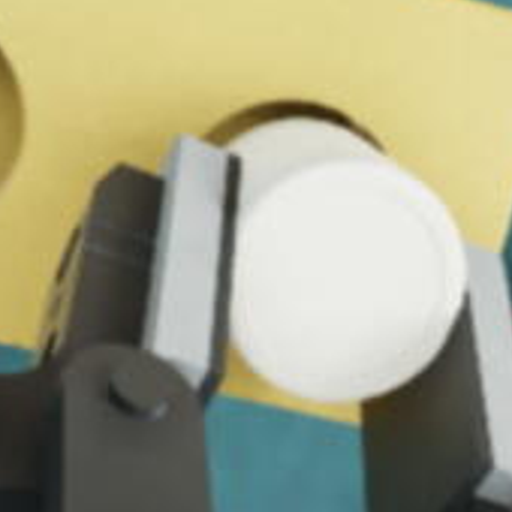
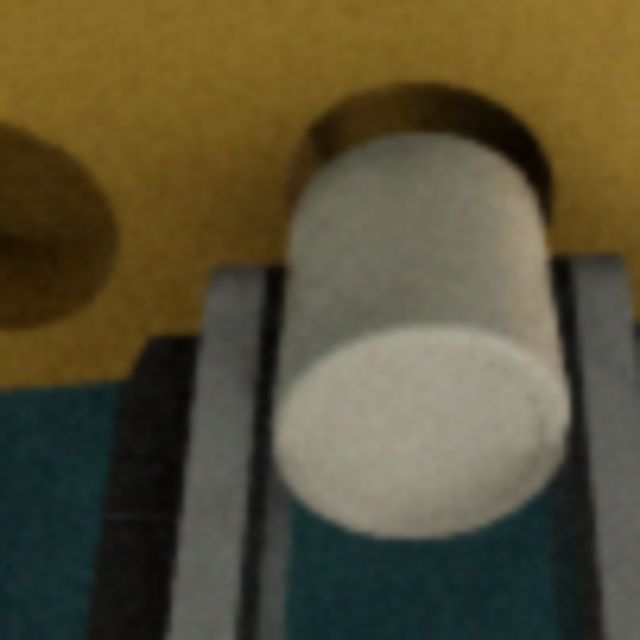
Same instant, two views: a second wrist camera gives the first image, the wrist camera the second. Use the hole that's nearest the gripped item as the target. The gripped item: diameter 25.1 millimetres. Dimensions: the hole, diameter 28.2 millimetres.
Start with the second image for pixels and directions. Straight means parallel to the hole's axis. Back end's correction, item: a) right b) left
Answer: b
